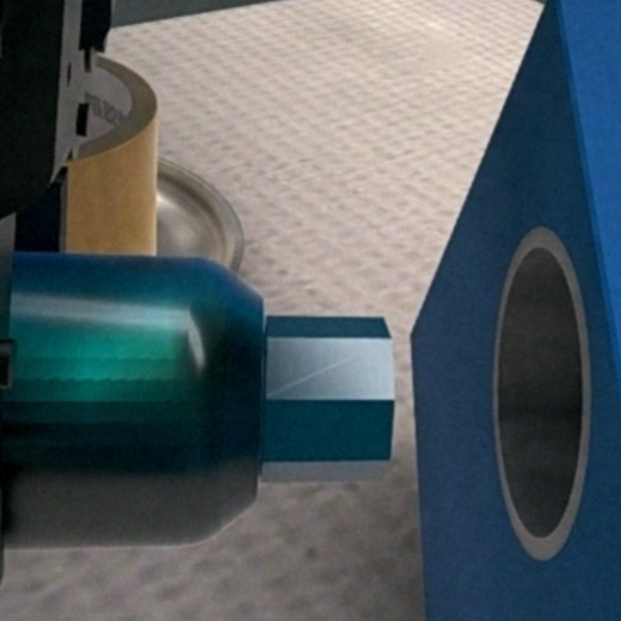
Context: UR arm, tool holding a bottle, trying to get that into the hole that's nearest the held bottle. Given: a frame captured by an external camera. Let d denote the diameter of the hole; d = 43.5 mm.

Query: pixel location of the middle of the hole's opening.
[534, 389]
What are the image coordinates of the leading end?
[382, 398]
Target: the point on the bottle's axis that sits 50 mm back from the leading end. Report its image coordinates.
[18, 397]
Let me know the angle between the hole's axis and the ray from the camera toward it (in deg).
73°
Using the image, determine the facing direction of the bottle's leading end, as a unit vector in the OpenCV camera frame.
[0.98, 0.04, 0.21]
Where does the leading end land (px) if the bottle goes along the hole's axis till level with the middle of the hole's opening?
[538, 399]
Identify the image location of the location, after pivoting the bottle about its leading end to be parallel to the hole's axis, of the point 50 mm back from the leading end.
[18, 394]
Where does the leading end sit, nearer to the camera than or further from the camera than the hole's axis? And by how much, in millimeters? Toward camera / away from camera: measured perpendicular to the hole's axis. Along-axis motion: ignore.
Nearer, 2 mm
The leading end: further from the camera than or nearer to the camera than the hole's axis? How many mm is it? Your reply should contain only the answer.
Nearer, 2 mm
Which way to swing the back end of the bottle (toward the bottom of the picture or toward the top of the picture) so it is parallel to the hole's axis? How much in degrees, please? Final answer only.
0°
